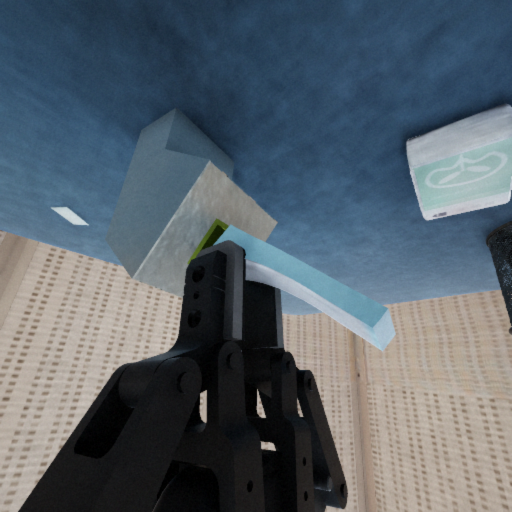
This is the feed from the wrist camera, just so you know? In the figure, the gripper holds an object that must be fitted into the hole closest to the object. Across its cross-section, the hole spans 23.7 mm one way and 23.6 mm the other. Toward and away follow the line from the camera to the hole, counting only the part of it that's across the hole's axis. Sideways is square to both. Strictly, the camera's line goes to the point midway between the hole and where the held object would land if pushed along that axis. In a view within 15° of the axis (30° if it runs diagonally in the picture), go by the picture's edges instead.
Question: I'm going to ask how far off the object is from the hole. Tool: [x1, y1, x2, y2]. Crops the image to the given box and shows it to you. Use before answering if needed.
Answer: [100, 150, 330, 380]
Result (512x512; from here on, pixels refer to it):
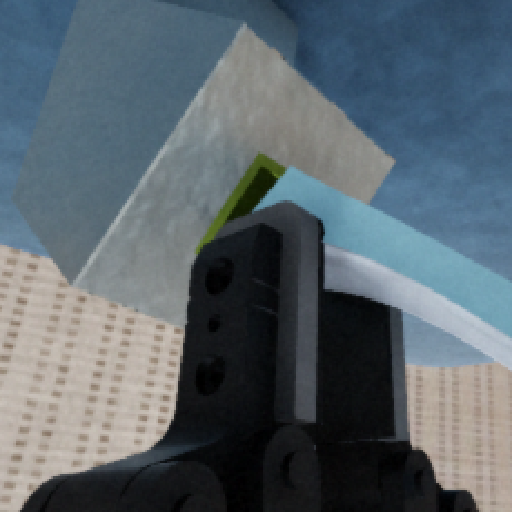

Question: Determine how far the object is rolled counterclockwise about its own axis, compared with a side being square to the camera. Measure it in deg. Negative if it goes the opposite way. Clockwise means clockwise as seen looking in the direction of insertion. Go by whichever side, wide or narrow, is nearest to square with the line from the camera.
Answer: -15

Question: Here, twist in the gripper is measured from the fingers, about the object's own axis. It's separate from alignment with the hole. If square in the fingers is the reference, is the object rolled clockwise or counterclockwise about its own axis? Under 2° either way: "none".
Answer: clockwise

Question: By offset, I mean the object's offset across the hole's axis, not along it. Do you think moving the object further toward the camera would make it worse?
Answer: Yes

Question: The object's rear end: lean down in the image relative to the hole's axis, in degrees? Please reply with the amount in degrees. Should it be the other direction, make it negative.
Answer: -1

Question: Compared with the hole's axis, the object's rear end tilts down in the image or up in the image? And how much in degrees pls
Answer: up, 1°

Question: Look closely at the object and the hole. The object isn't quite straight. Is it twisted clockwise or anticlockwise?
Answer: clockwise

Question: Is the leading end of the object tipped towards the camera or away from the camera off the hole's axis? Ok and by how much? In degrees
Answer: towards, 1°

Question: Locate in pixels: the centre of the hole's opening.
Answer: (271, 226)

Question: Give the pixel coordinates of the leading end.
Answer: (286, 224)

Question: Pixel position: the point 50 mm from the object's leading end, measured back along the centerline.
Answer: (468, 332)

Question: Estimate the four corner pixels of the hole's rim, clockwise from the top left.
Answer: (264, 160), (329, 207), (278, 287), (206, 250)

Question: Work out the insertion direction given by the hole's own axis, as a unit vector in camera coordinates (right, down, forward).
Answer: [-0.61, -0.36, 0.71]

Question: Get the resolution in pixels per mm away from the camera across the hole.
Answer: 3.4

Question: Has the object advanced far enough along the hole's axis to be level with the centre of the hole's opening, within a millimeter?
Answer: no

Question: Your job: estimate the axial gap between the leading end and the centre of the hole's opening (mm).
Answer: 11.8 mm

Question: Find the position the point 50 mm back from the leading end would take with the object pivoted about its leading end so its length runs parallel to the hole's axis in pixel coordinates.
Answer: (461, 337)

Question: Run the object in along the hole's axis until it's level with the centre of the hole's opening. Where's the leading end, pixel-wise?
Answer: (258, 205)

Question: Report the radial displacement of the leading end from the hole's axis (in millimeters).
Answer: 6.9 mm
